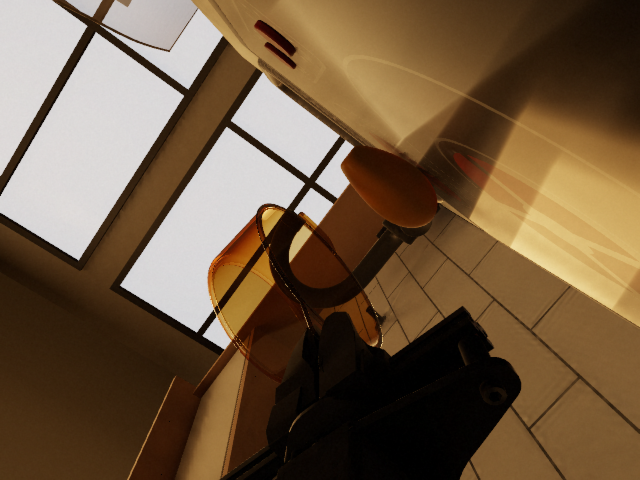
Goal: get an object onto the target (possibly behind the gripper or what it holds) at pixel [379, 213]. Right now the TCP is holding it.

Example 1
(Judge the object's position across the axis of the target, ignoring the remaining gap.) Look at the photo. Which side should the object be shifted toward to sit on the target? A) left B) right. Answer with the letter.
B

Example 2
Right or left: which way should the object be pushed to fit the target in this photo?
It should be pushed to the right.

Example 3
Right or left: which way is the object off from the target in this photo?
It's off to the left.

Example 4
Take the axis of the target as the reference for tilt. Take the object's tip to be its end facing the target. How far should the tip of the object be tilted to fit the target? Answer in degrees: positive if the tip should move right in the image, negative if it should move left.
-13°

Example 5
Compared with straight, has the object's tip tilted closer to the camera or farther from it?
Closer to the camera.

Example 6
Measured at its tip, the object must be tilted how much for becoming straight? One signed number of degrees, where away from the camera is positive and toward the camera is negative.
+4°

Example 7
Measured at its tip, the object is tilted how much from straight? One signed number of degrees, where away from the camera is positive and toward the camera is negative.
-4°
